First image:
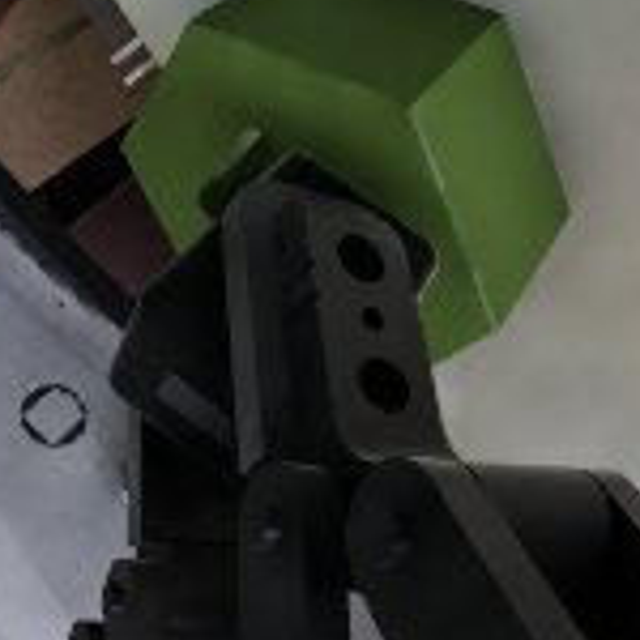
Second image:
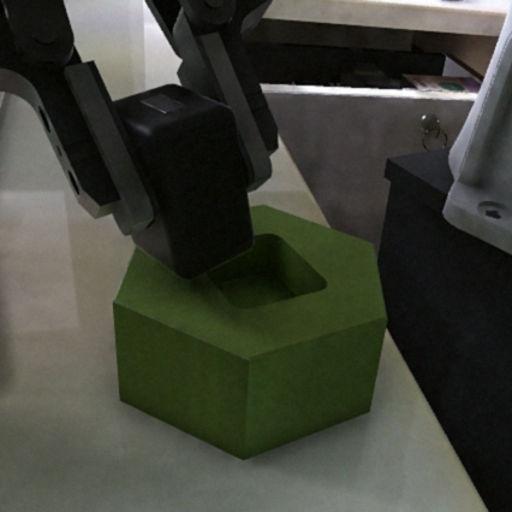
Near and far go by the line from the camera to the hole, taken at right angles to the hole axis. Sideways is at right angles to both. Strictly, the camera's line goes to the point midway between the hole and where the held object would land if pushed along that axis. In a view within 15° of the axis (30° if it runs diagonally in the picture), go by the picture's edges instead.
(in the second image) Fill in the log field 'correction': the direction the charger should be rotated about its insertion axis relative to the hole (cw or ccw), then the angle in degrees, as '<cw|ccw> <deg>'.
cw 10
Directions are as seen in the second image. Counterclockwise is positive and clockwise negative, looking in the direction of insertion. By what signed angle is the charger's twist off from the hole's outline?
+10°
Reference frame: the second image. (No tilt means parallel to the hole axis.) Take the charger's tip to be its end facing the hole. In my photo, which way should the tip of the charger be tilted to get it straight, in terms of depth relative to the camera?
Toward the camera
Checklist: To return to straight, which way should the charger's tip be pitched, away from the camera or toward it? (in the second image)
The tip should be pitched 2° toward the camera.
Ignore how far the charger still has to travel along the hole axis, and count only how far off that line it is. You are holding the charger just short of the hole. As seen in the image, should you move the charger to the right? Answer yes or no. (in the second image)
Yes
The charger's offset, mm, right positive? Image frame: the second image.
-17.7 mm
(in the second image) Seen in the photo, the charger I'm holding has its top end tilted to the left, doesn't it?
Yes
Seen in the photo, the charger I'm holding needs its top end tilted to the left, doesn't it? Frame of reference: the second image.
No
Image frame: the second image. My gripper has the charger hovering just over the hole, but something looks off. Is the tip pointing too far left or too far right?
Too far right.
